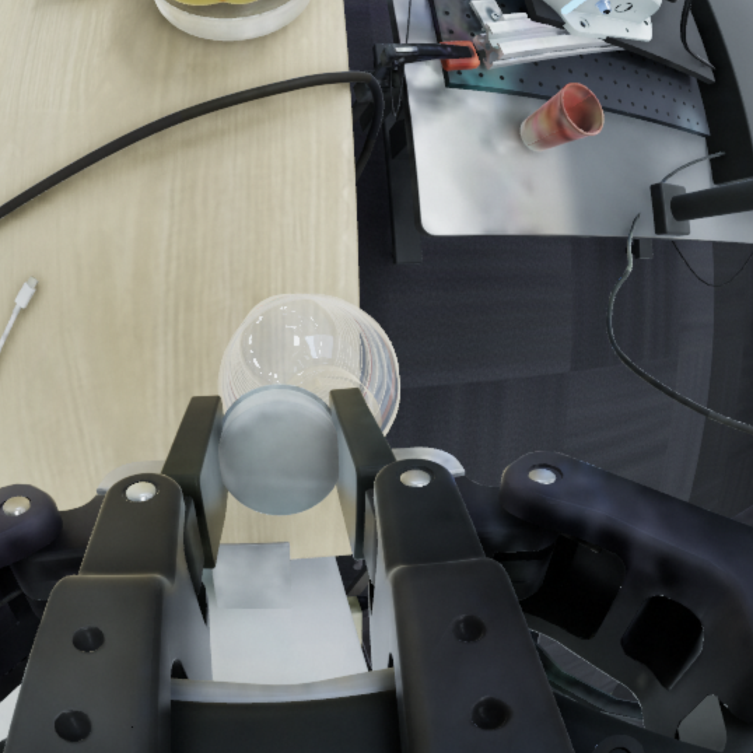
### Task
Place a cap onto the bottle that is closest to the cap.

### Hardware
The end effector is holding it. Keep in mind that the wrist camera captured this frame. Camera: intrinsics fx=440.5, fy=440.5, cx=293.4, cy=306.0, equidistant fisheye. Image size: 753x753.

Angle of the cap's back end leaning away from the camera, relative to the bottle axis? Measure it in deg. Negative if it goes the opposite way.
0.5
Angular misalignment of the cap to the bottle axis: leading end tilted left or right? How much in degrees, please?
1.3° right
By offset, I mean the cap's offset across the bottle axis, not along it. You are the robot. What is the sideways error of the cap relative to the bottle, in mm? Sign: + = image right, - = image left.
-13.0 mm
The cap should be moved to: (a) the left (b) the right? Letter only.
b
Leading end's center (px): [279, 443]
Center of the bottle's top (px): [331, 426]
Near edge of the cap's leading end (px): [261, 385]
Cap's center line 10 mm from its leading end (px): [280, 459]
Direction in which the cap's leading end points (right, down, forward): [-0.05, -0.05, 1.00]
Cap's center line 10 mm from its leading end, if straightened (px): [281, 458]
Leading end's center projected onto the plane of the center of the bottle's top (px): [278, 439]
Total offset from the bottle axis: 13.0 mm
